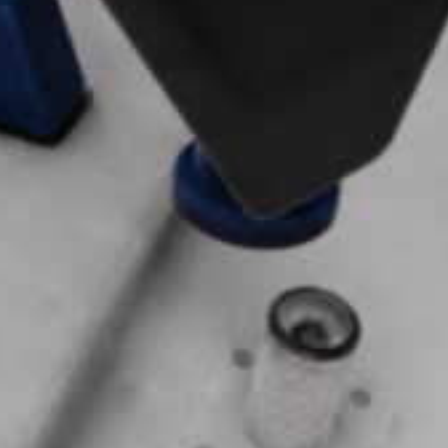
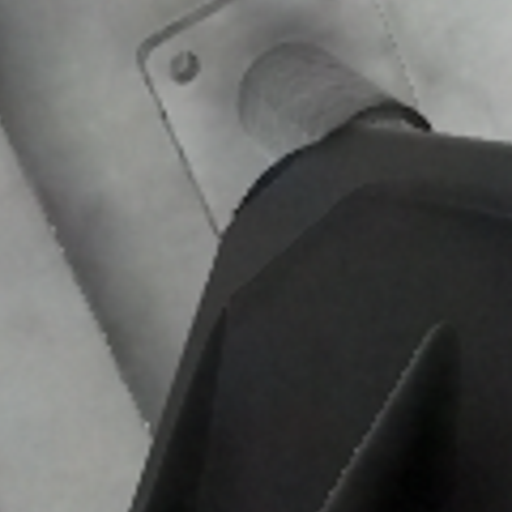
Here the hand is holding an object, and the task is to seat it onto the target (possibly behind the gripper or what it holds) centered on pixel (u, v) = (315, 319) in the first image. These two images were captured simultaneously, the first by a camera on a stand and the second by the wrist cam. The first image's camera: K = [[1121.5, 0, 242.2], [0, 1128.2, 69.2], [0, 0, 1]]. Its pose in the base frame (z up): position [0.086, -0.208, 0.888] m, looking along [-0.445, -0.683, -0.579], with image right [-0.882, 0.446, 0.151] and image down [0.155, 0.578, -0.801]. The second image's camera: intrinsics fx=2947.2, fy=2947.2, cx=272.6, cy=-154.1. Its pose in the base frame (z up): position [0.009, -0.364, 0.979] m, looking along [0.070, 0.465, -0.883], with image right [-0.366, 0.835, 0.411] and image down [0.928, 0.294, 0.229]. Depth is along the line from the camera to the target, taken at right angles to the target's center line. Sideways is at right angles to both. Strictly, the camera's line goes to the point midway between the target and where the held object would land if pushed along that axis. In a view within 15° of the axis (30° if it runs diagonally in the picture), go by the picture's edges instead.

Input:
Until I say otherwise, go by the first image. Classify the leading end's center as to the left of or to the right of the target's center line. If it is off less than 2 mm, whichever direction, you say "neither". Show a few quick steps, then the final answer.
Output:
Leading end at (253, 202), target at (315, 319)
Gap along the axis ≈ 9.1 mm
Pushed straight on, it lands at (238, 275)
Its miss has a component of 85.4 px to the left
Scale that way ≈ 11.15 px/mm
Offset = 85.4 / 11.15 = 7.7 mm
=> Left
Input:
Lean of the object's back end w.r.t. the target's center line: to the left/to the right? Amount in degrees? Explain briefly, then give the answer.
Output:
Leading end at (253, 202)
10 mm back along its center line: (268, 101)
If it were straight, that would be at (273, 111)
The difference has a component of 7.0 px to the left
At about 12.19 px/mm, that's 7.0 / 12.19 = 0.6 mm
Its back end leans asin(0.6 / 10) = 3° that way, so its leading end points to the right
=> Left, 3 degrees
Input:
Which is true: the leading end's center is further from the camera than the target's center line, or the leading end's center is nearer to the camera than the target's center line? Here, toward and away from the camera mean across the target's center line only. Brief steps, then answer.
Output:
The first image: leading end at (253, 202), target at (315, 319)
The second image: leading end at (333, 248), target at (384, 165)
Let g be the gap along the axis, d the offset away from the first image's camera, and s the offset to the right in the first image
s ≈ -7.7 mm
In the first image it looks 8.0 mm out along the axis: 0.69 g + 0.73 d + 0.04 s = 8.0
In the second image it looks 0.4 mm out along the axis: 0.55 g - 0.78 d + 0.31 s = 0.4
Solving: g = 9.1 mm, d = 2.8 mm
=> Further
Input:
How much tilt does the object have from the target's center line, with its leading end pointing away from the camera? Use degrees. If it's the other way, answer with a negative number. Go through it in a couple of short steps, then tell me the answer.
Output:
If it were straight, the object would be seen about 48° from end-on
It's seen about 56° from end-on
Its back end leans 56 - 48 = 8° further from the camera, so its leading end points nearer to the camera
=> -8
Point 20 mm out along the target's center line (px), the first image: (363, 146)
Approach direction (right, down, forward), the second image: [-0.41, -0.23, 0.88]
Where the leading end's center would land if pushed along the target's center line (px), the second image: (274, 199)
